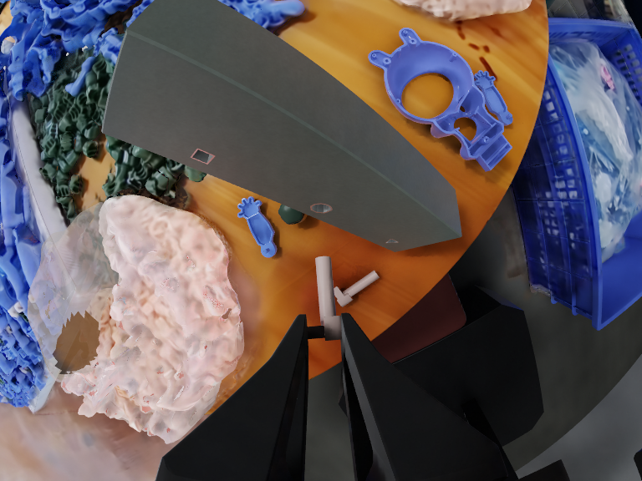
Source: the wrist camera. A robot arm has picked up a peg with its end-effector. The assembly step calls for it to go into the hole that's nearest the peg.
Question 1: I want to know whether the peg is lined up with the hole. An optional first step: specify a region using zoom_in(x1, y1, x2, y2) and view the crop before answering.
zoom_in(220, 170, 390, 340)
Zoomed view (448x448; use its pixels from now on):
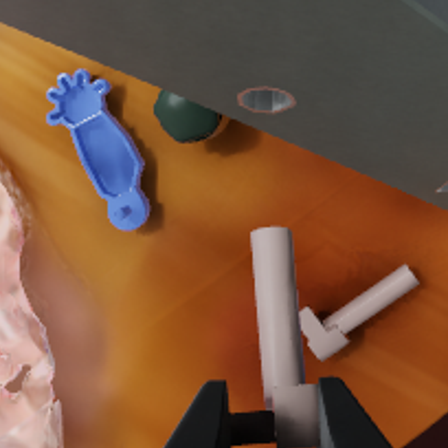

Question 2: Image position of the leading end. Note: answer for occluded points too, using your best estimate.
(271, 232)

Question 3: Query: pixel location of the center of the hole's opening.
(265, 100)

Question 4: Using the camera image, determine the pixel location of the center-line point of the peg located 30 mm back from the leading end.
(287, 431)

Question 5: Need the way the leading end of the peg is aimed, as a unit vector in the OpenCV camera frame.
[-0.08, -0.95, 0.32]

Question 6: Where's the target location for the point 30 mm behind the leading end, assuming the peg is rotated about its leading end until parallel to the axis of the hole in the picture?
(261, 431)

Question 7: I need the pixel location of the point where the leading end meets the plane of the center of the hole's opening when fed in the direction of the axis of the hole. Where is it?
(277, 107)

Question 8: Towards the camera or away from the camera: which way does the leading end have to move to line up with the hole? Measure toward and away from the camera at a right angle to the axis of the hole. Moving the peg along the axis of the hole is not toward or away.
towards

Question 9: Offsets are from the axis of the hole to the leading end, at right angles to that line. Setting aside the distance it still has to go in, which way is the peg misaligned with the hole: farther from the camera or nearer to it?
Farther

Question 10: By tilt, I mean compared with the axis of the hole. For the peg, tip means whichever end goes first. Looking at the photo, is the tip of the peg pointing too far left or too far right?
It's pointing too far left.

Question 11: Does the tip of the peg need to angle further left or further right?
Further right
